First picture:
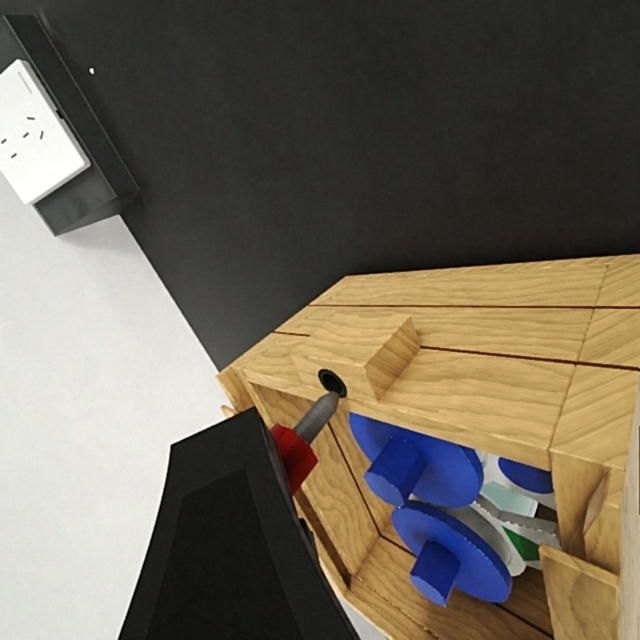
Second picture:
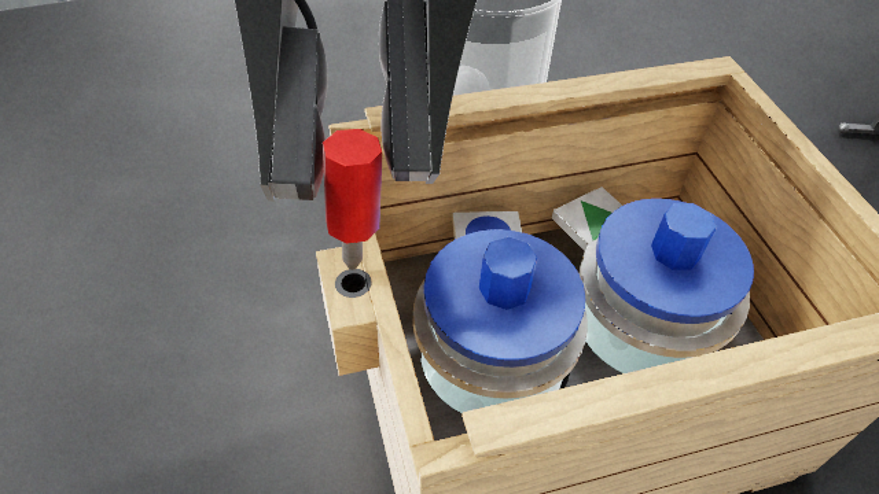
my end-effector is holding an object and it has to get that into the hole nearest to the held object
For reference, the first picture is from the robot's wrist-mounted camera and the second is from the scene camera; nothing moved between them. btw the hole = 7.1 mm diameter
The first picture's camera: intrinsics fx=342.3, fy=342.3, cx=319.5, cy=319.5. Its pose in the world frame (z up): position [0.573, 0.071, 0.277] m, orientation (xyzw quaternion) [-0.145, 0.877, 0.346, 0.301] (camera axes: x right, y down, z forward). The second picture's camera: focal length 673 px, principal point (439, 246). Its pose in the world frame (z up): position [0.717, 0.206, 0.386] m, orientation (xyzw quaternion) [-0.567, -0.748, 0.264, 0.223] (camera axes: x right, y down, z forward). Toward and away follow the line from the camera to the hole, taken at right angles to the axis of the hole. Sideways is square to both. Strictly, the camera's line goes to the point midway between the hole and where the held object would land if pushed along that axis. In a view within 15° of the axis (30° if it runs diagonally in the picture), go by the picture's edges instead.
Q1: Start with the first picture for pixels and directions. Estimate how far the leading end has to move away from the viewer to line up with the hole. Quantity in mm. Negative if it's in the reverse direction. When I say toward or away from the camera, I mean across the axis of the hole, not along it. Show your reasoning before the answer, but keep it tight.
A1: The first picture: leading end at (335, 394), hole at (332, 383)
The second picture: leading end at (352, 266), hole at (353, 282)
Let g be the gap along the axis, d the offset away from the first picture's camera, and s the offset to the right in the first picture
s ≈ 2.8 mm
In the first picture it looks 1.5 mm out along the axis: 0.87 g + 0.5 d - 0.01 s = 1.5
In the second picture it looks 4.9 mm out along the axis: 0.61 g - 0.55 d + 0.57 s = 4.9
Solving: g = 3.2 mm, d = -2.5 mm
Final answer: +2.5
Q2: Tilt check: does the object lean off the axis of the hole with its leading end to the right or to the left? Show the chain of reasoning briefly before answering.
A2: Leading end at (335, 394)
20 mm back along its center line: (290, 450)
If it were straight, that would be at (287, 446)
The difference has a component of 5.0 px to the right
At about 4.07 px/mm, that's 5.0 / 4.07 = 1.2 mm
Its tail end leans asin(1.2 / 20) = 3° that way, so its leading end points to the left
Final answer: left
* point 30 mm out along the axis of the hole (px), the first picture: (258, 460)
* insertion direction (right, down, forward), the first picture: [0.63, -0.52, 0.58]
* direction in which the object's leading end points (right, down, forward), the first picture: [0.59, -0.58, 0.56]
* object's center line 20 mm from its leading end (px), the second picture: (352, 219)
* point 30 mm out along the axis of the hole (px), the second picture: (346, 214)
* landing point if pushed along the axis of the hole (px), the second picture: (353, 273)
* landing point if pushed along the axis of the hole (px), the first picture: (342, 387)
